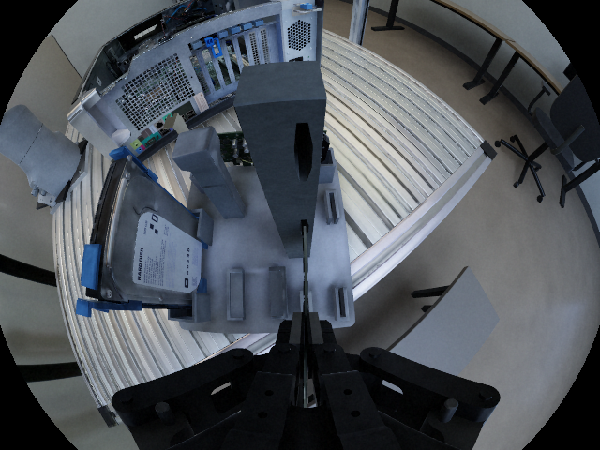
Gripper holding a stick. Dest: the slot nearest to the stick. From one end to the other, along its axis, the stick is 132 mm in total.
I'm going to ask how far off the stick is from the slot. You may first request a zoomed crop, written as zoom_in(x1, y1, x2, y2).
zoom_in(210, 170, 450, 410)
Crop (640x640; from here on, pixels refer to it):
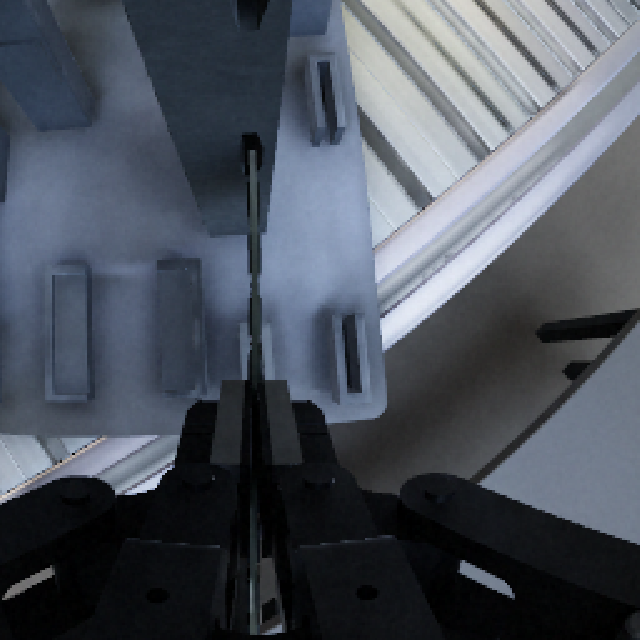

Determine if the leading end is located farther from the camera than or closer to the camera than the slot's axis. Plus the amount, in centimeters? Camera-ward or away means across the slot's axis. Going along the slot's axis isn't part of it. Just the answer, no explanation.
0.3 cm farther

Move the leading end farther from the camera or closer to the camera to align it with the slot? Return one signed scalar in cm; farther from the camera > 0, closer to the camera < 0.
-0.3

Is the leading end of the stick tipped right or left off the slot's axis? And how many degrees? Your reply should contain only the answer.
3° right

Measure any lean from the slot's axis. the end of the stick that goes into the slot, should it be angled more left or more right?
left

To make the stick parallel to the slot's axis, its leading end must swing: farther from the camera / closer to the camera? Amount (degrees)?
2° farther

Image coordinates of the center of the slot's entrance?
[251, 156]

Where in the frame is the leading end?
[252, 167]

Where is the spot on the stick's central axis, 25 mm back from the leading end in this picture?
[253, 264]

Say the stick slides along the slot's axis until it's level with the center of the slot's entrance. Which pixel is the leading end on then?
[252, 160]

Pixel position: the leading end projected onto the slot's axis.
[251, 163]

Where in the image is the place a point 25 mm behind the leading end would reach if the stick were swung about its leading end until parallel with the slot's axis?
[258, 263]

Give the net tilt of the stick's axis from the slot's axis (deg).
4
